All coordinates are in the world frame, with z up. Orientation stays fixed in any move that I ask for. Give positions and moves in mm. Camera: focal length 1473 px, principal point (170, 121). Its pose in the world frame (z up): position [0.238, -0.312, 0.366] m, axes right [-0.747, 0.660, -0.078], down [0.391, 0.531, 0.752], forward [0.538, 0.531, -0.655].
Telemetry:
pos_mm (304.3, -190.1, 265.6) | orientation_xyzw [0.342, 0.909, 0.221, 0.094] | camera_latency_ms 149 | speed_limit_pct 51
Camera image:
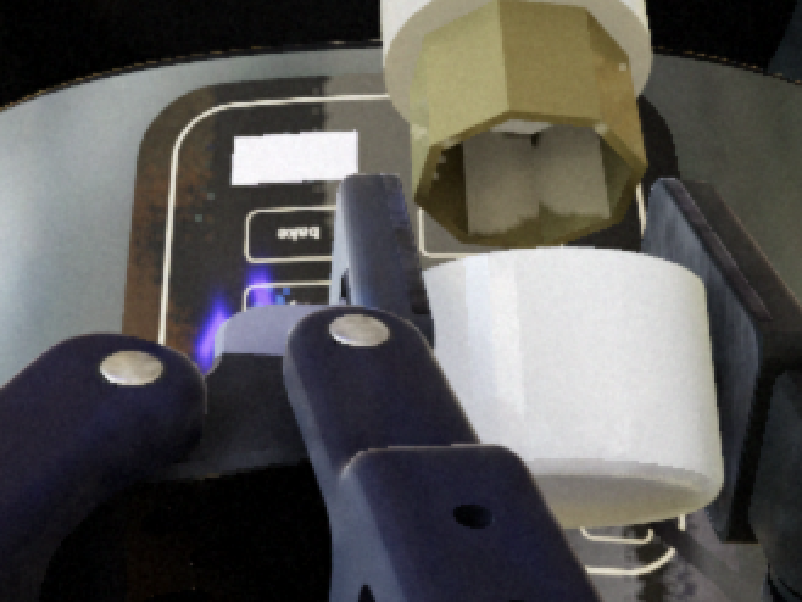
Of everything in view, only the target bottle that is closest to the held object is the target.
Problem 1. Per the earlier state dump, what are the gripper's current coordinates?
(304.3, -190.1, 265.6)

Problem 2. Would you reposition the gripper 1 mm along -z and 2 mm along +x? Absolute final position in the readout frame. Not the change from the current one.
(306.3, -190.1, 264.6)
